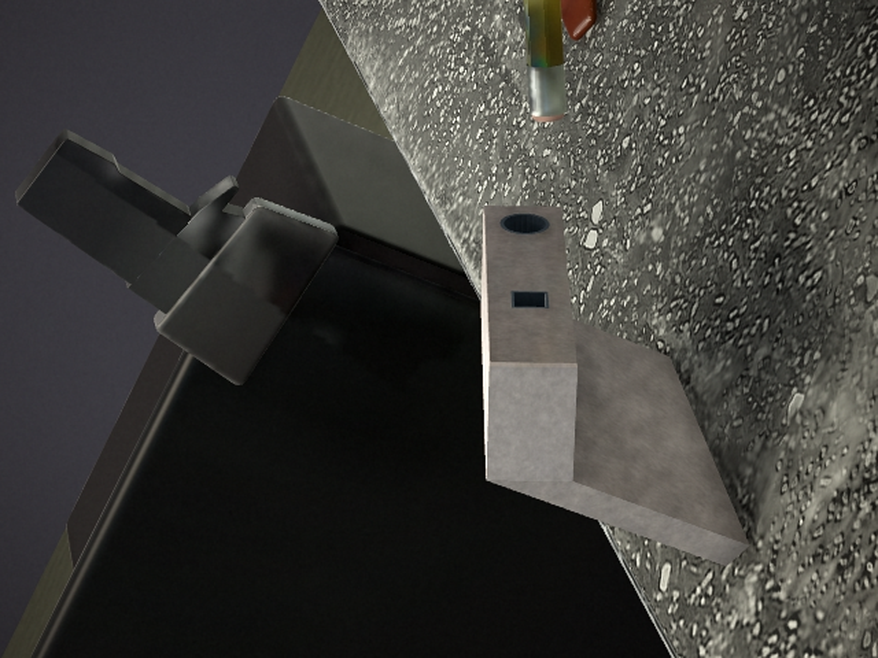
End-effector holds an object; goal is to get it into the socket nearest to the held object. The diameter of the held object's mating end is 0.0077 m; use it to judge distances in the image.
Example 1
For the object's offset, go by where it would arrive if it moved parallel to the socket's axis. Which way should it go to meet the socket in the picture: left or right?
Left

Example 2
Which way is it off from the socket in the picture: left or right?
Right

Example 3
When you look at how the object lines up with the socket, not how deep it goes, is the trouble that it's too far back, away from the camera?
Yes

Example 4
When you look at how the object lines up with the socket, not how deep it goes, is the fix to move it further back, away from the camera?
No

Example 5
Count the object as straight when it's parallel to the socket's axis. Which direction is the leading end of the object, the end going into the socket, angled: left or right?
right

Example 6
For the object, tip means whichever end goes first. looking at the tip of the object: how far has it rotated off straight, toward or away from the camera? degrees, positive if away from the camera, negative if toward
-9°

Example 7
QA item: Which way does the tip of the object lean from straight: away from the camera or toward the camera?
The tip leans 9° toward the camera.

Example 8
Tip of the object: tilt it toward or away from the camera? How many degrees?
Away, 9°
